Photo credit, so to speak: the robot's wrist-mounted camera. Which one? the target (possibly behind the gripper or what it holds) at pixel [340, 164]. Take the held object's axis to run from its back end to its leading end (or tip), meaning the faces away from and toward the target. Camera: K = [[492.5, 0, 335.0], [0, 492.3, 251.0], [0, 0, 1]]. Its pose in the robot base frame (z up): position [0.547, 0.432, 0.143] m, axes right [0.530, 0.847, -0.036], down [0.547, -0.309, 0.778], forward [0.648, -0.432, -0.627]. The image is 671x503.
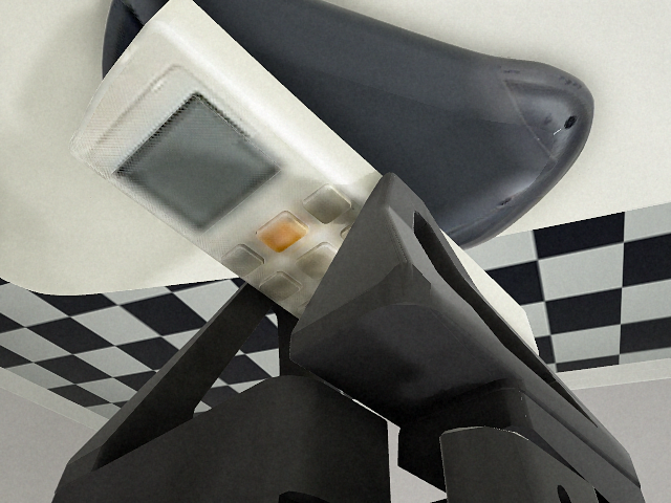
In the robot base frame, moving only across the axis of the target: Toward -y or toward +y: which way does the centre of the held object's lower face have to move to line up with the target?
+y
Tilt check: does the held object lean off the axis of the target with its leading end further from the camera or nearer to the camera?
further
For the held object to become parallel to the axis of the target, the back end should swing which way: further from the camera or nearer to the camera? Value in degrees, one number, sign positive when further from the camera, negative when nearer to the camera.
+9.3
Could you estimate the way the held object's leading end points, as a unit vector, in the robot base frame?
[0.14, -0.08, -0.99]
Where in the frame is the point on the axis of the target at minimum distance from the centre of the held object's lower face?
[338, 199]
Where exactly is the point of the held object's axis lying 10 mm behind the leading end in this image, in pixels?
[335, 249]
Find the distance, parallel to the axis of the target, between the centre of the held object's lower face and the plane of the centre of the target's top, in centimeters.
1.5 cm
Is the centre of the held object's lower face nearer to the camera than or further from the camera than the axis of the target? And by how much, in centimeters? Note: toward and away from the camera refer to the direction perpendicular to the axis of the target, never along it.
further, 1.2 cm
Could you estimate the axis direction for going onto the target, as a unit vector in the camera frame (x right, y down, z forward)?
[0.04, -0.78, 0.63]
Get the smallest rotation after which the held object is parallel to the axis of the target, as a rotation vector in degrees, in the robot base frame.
[5, 8, 0]
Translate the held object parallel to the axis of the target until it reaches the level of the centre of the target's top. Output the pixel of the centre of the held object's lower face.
[338, 192]
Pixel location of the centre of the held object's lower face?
[337, 227]
